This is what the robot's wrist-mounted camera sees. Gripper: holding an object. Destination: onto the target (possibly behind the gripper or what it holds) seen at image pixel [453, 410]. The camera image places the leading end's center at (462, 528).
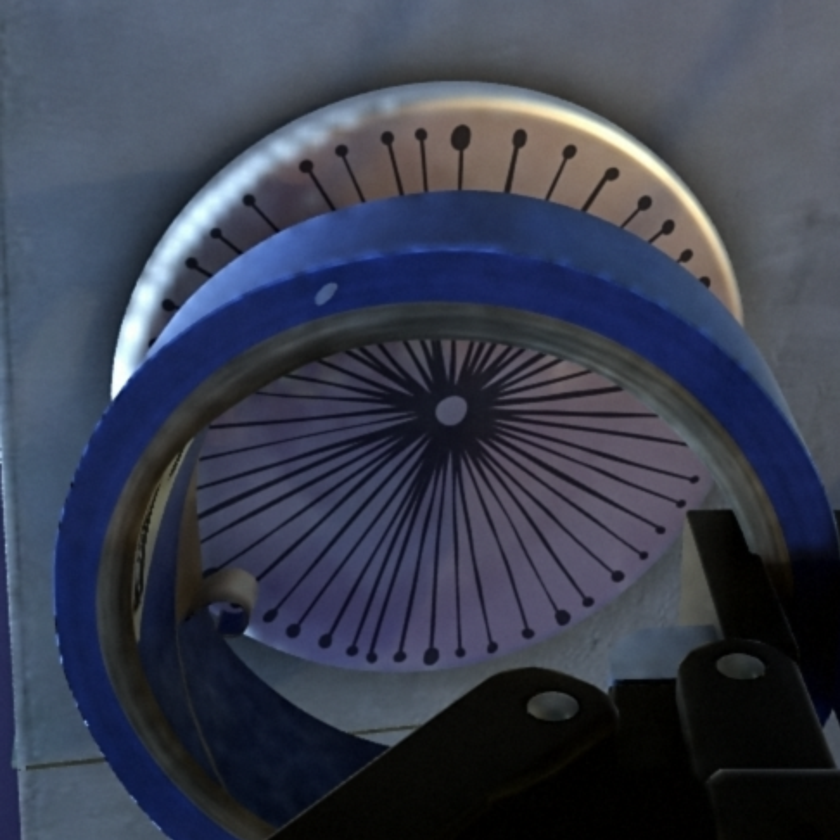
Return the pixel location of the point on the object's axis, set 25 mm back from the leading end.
(452, 636)
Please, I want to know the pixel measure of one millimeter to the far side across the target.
5.4
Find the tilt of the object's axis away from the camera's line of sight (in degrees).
30 deg
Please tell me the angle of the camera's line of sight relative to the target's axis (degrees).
30 deg
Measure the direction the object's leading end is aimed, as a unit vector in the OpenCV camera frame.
[-0.02, -0.34, 0.94]
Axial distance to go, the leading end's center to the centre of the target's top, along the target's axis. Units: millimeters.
34.9 mm
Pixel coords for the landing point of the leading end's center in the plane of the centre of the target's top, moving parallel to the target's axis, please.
(414, 413)
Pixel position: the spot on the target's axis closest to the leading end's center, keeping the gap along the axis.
(506, 523)
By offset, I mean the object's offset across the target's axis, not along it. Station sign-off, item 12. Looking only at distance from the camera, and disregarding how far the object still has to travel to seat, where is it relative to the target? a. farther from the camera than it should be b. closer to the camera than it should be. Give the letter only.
b
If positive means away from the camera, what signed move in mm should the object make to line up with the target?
+2.3 mm
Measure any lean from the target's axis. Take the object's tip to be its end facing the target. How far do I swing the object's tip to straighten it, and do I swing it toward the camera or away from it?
8°, toward the camera
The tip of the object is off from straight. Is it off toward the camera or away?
away
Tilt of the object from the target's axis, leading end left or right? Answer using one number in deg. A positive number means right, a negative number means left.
13
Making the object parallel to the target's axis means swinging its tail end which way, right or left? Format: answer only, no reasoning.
Right
